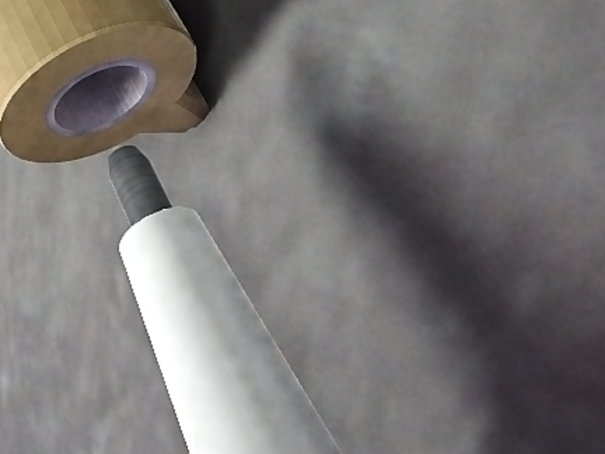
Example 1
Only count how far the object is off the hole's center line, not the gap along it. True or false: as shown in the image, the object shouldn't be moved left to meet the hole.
True
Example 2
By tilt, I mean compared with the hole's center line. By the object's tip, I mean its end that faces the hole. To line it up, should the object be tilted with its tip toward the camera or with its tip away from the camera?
Tilt it 6° with its tip toward the camera.
